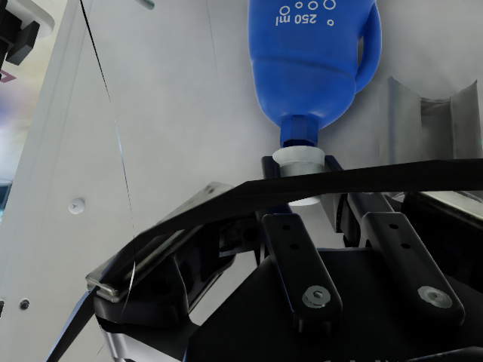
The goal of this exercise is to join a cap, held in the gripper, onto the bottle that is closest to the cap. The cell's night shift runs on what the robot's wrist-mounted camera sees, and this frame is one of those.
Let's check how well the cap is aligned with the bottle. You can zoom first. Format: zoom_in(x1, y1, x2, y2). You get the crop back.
zoom_in(240, 110, 360, 230)
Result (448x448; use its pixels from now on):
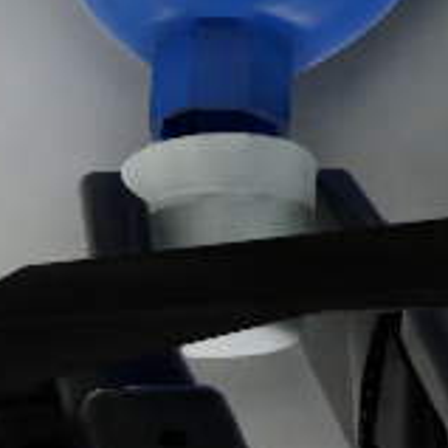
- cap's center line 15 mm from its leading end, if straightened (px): [210, 276]
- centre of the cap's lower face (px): [217, 166]
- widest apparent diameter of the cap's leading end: 194 px
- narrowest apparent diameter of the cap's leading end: 67 px
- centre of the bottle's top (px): [217, 131]
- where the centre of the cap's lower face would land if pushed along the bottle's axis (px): [220, 113]
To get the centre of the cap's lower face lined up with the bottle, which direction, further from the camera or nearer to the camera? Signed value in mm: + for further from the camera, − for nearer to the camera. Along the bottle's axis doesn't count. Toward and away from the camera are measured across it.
6
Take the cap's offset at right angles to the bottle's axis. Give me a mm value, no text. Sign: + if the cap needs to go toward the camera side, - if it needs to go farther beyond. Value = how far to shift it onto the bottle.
-6
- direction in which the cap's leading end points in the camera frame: [-0.01, -0.96, 0.27]
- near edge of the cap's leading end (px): [219, 129]
